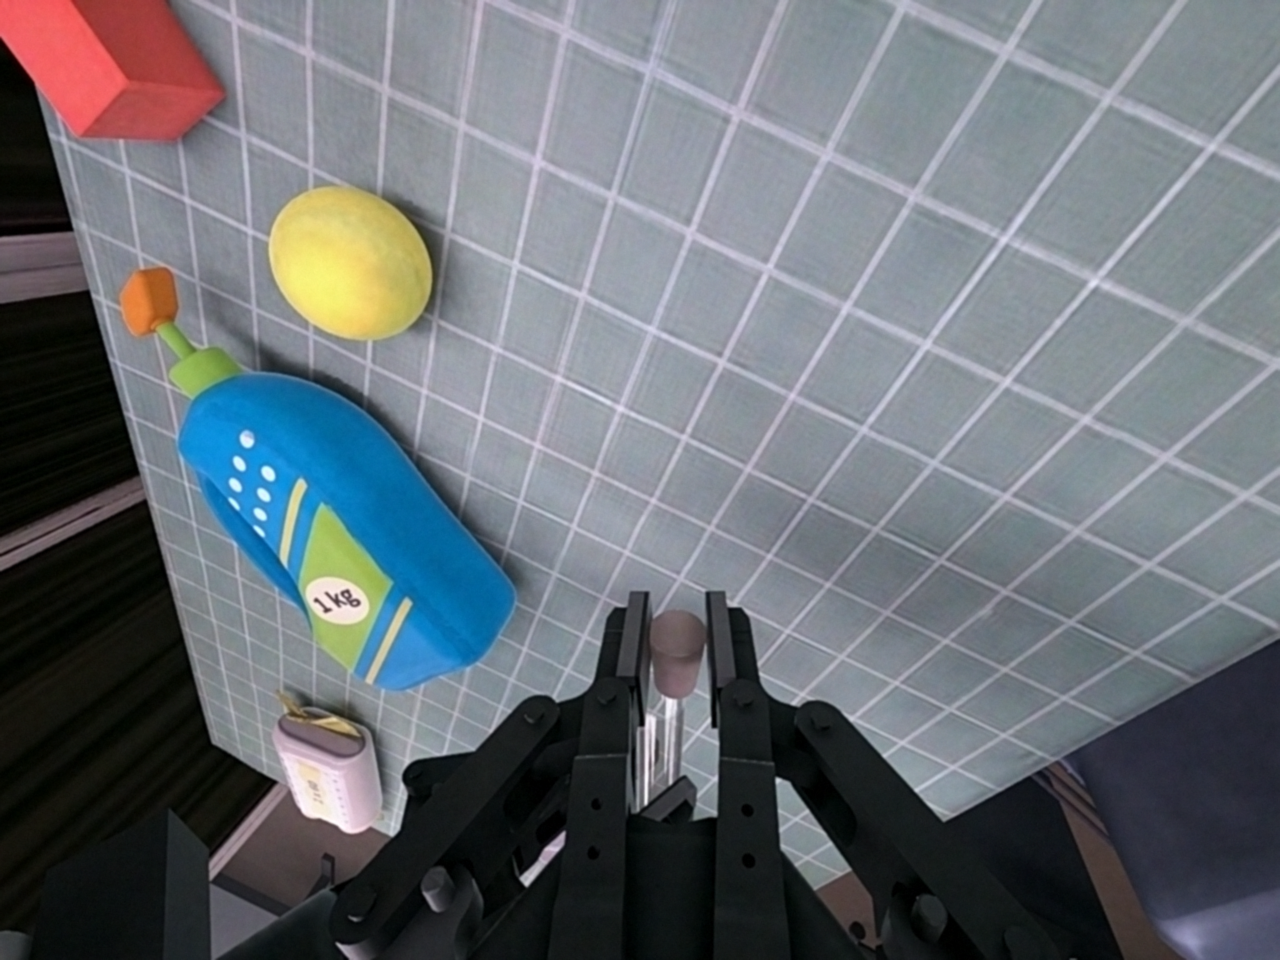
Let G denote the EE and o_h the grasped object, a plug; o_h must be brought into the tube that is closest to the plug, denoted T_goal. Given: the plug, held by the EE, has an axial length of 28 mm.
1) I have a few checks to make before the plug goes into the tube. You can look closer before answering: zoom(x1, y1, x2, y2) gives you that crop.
zoom(560, 570, 750, 760)
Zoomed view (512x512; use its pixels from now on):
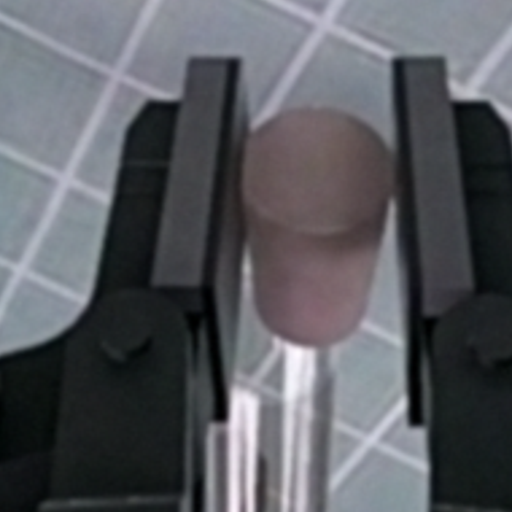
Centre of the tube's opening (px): [273, 337]
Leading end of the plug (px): [310, 298]
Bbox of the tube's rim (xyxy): [214, 287, 333, 392]
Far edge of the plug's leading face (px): [311, 249]
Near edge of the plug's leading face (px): [308, 351]
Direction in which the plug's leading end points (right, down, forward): [0.01, 0.82, 0.57]
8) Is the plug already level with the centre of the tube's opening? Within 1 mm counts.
No
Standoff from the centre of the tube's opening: 13.0 mm
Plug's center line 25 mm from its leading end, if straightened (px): [316, 170]
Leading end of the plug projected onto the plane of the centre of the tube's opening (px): [307, 358]
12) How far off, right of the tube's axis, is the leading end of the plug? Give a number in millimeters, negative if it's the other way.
4.9
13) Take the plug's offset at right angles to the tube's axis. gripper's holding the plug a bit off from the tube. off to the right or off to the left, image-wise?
to the right
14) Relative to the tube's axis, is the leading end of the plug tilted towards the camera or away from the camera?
Away
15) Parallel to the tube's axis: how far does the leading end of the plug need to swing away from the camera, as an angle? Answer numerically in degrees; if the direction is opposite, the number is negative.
-3
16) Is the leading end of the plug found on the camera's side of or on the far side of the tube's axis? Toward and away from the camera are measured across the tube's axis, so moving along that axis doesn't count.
Camera's side
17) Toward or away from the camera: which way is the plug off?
Toward the camera
